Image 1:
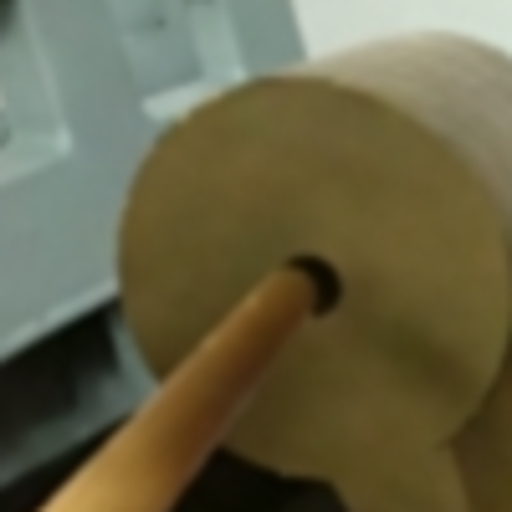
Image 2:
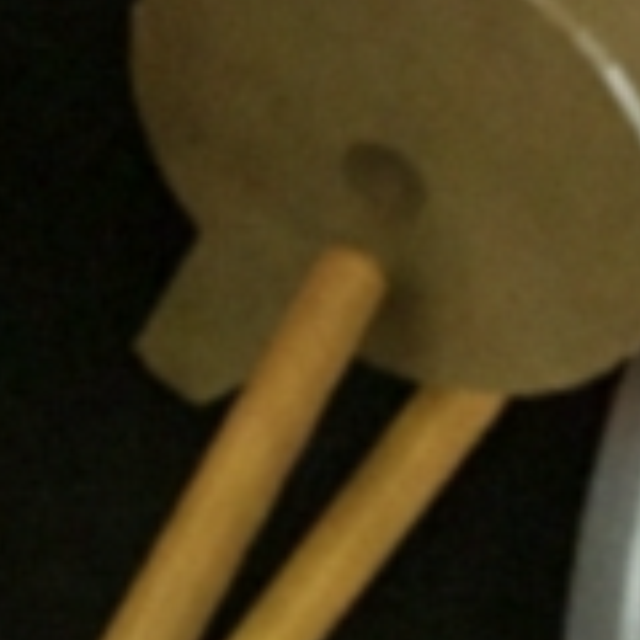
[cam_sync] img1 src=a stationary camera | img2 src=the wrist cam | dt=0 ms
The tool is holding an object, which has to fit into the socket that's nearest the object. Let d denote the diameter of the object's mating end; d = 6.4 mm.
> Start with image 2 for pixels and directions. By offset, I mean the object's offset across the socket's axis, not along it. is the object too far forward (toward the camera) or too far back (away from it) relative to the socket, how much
too far forward, 1 mm
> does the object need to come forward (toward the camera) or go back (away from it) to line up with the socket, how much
back, 1 mm
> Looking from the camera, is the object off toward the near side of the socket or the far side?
Near side
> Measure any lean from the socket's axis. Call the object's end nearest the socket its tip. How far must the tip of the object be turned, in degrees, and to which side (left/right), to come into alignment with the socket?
6 degrees, right
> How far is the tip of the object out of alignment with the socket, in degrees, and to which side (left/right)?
6 degrees, left
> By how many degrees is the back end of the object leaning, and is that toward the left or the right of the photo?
6°, toward the right.
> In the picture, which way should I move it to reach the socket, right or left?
left
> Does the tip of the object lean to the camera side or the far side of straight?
It leans to the camera side, by 6°.
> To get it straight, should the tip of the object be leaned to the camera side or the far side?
Lean it 6° to the far side.
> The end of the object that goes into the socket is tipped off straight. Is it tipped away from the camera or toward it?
toward
